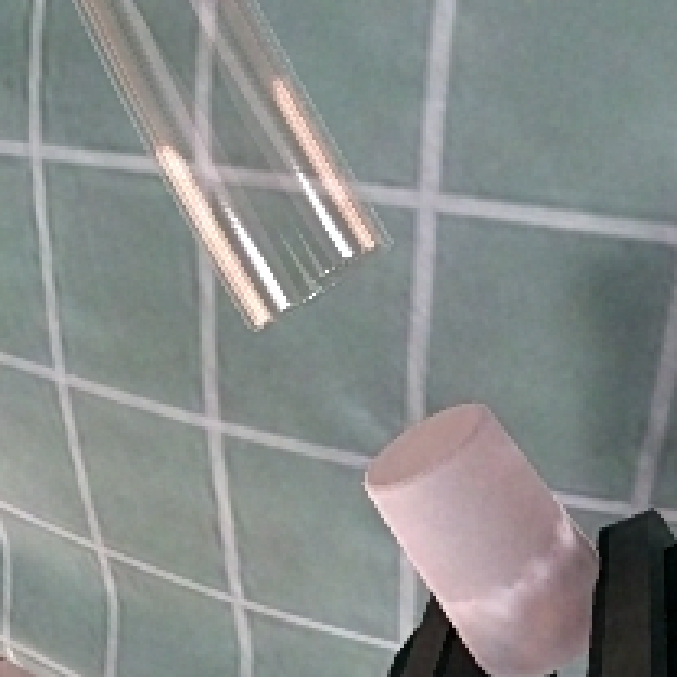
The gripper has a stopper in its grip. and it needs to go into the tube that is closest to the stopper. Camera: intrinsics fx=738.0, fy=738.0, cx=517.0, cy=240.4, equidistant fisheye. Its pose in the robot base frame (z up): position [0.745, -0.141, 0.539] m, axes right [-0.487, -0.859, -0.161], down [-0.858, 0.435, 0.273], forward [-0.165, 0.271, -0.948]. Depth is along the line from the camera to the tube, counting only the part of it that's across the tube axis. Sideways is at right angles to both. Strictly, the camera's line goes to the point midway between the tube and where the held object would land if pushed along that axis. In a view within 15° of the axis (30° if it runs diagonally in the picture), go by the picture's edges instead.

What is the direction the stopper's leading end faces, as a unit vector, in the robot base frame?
[1.00, 0.01, -0.01]
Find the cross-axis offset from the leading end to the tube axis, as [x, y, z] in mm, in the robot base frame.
[0.0, 6.3, -10.3]
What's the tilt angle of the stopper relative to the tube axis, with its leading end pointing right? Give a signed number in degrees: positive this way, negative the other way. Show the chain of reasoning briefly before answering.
Leading end at [423, 443]
20 mm back along its center line: [516, 576]
If it were straight, that would be at [515, 575]
The difference has a component of 0.6 px right
At about 8.58 px/mm, that's 0.6 / 8.58 = 0.1 mm
Its tail end leans asin(0.1 / 20) = 0° that way
Final answer: 0
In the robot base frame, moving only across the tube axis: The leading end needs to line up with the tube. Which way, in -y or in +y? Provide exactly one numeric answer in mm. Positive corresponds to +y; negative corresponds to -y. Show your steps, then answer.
Move right ≈ -0.2 mm, along [0.00, -0.86, -0.51]
Move away from the camera ≈ 12.1 mm, along [0.00, 0.51, -0.86]
y: -0.2 × -0.86 + 12.1 × 0.51 = 6.3 mm
Final answer: 6.3
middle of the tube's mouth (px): [321, 286]
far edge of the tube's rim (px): [318, 281]
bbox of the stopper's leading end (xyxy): [360, 399, 487, 489]
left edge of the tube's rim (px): [257, 326]
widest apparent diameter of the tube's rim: 151 px
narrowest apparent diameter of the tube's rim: 13 px
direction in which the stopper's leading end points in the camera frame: [-0.50, -0.86, -0.15]
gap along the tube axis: 18.7 mm
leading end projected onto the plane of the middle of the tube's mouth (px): [328, 294]
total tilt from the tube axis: 1°
